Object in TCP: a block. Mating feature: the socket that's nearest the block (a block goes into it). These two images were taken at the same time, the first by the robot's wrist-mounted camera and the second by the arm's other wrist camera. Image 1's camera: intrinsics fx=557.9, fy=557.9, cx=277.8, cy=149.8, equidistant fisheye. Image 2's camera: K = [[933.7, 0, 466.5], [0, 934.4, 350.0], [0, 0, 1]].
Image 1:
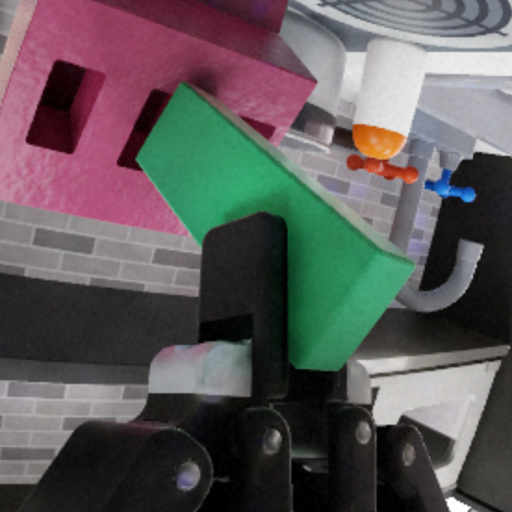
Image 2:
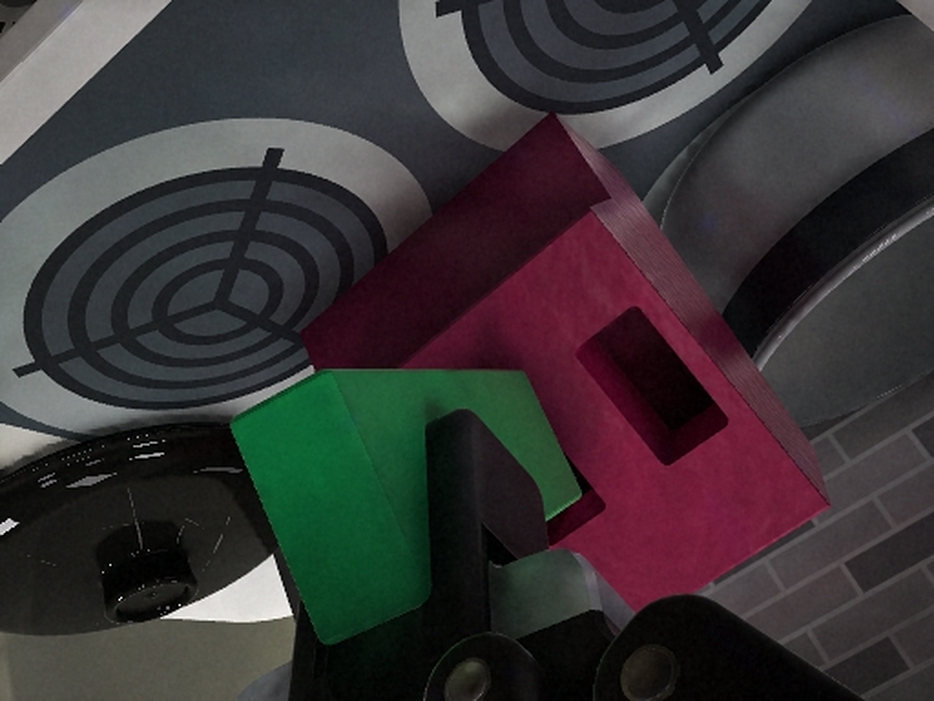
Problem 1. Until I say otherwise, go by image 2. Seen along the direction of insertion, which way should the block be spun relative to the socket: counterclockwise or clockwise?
It should be spun counterclockwise.

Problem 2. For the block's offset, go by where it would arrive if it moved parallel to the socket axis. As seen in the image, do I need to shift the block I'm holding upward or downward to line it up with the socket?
downward

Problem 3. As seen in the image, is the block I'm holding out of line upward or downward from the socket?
upward

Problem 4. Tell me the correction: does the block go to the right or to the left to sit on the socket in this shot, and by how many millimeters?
To the right, 1.6 millimeters

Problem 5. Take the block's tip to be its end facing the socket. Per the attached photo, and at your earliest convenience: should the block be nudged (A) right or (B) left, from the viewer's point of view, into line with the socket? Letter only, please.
A

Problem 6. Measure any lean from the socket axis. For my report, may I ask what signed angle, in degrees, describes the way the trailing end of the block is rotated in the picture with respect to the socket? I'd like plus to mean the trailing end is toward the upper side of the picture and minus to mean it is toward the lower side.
+13°

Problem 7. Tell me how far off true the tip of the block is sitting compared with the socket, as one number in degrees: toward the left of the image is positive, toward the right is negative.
-3°

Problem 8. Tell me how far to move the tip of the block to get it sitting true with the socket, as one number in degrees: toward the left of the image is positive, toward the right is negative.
3°

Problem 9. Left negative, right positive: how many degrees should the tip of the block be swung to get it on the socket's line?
-3°
